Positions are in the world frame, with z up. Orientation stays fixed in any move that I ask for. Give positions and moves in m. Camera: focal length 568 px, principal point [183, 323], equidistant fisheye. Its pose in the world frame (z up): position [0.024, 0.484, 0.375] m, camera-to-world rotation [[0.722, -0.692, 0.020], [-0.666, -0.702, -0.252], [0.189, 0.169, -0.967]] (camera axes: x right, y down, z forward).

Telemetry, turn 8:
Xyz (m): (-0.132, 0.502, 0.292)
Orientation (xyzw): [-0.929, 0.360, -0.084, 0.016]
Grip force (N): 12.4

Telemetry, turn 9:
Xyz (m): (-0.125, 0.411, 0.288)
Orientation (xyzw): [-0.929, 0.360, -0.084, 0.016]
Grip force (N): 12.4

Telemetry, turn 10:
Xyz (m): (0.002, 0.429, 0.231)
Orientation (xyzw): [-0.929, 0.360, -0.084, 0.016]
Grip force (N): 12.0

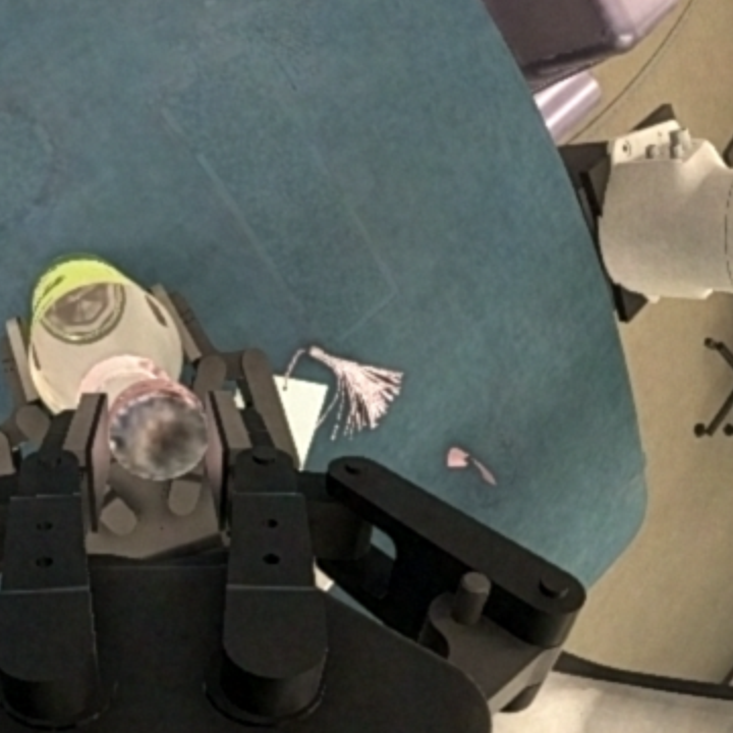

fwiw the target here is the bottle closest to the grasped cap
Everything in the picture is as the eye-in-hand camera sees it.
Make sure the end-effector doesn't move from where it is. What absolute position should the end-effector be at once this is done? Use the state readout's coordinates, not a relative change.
(0.002, 0.429, 0.231)
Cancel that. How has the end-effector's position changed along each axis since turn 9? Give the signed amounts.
(0.127, 0.018, -0.057)
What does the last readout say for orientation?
[-0.929, 0.360, -0.084, 0.016]
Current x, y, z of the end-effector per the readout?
(0.002, 0.429, 0.231)
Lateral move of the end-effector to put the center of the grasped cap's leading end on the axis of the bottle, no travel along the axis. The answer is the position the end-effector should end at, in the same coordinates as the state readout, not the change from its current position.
(-0.002, 0.434, 0.231)
